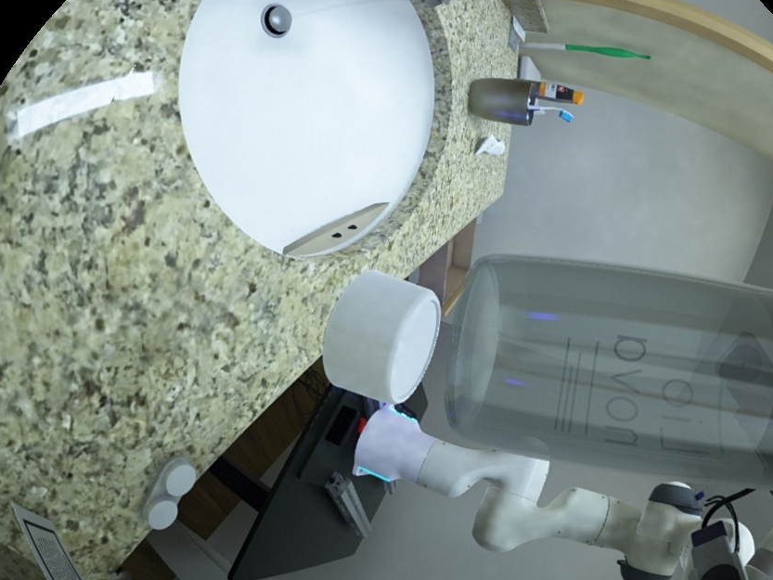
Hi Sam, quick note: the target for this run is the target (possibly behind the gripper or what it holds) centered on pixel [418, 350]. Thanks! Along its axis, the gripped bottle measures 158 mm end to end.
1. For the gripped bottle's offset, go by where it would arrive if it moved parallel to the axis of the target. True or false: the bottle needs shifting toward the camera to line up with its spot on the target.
True
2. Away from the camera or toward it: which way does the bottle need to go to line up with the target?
toward
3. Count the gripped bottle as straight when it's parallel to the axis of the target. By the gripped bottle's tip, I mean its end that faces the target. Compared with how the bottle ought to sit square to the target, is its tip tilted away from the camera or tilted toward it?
Away from the camera
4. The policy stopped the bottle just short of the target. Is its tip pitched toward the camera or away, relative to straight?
Its tip is pitched away from the camera.
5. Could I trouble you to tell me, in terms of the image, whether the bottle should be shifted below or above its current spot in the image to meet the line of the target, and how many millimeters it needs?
Below, 6.2 mm
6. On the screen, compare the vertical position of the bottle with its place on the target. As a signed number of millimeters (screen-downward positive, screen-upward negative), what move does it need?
+6.2 mm
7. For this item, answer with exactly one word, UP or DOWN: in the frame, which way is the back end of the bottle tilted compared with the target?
UP
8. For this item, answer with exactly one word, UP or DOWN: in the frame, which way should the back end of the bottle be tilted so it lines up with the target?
DOWN
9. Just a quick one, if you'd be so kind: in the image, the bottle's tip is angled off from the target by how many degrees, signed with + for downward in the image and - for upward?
+9.2°
